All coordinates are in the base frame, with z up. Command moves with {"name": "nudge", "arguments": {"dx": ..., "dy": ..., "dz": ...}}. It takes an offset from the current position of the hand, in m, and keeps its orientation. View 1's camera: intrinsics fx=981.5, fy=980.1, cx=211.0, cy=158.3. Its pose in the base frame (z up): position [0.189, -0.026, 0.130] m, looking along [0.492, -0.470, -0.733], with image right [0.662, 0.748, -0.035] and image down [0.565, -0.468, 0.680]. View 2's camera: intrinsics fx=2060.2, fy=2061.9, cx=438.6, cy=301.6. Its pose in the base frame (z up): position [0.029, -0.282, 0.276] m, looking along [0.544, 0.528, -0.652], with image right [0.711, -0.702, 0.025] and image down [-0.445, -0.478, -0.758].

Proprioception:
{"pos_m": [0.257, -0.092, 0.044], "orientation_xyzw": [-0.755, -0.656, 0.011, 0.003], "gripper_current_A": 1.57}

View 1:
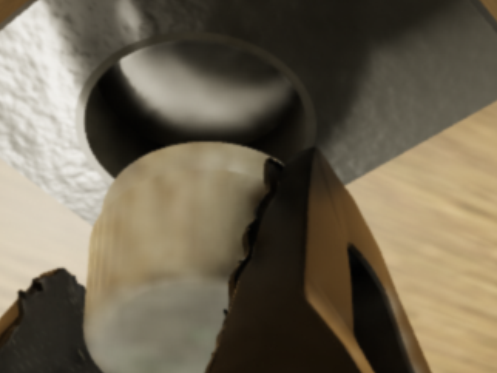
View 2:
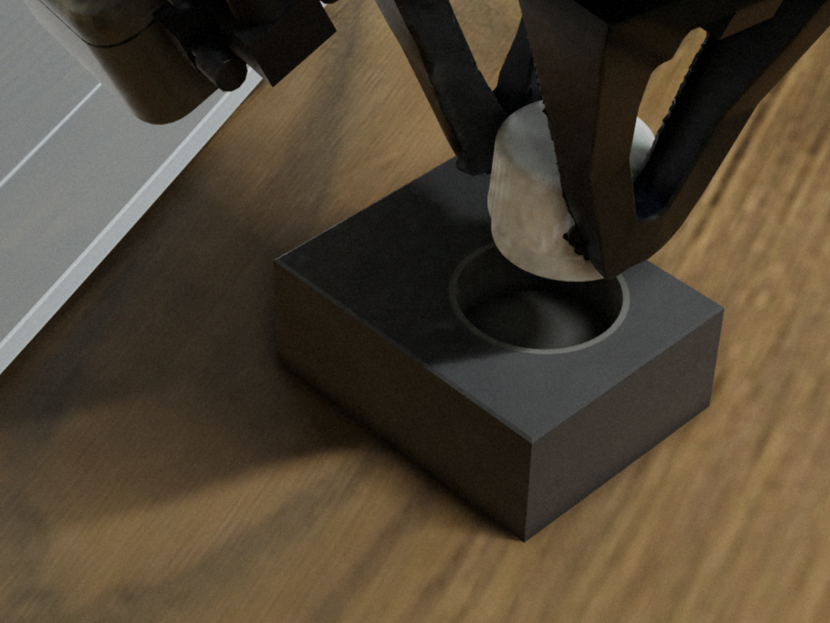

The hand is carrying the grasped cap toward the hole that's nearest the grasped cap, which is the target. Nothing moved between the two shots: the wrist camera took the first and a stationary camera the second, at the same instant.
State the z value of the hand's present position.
0.044 m
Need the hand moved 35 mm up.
{"name": "nudge", "arguments": {"dx": 0.000, "dy": 0.000, "dz": 0.035}}
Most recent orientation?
[-0.755, -0.656, 0.011, 0.003]
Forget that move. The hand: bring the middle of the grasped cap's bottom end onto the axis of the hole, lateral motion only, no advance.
{"name": "nudge", "arguments": {"dx": -0.005, "dy": 0.002, "dz": 0.000}}
